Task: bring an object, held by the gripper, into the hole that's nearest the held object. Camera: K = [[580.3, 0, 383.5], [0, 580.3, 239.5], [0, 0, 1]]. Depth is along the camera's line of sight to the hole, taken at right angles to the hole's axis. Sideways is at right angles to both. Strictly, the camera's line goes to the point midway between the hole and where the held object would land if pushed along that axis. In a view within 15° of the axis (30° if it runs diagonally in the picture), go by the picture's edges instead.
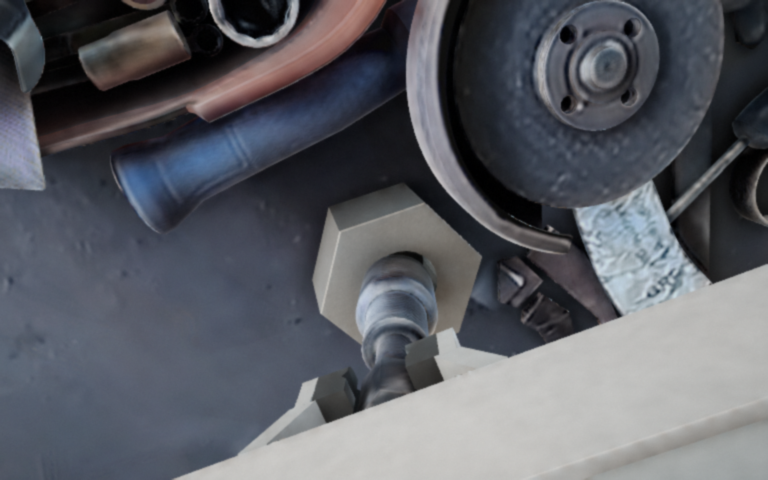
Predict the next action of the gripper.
Tilt the object's back end 9 deg right and 11 deg farther from the camera, pivoting on its leading end. Move the object 2.9 mm right and 1.7 mm farther from the camera. Then guide it straight in.
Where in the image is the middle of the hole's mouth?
[402, 285]
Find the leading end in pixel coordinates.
[397, 288]
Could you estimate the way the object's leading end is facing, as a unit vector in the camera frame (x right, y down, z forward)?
[0.03, -0.24, 0.97]
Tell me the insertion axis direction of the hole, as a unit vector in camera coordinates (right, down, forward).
[-0.20, -0.31, 0.93]
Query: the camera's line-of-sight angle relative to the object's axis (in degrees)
19
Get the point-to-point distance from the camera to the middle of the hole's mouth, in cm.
26.8 cm
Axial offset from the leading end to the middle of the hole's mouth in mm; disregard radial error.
3.8 mm
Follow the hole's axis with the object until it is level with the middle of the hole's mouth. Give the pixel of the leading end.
[395, 285]
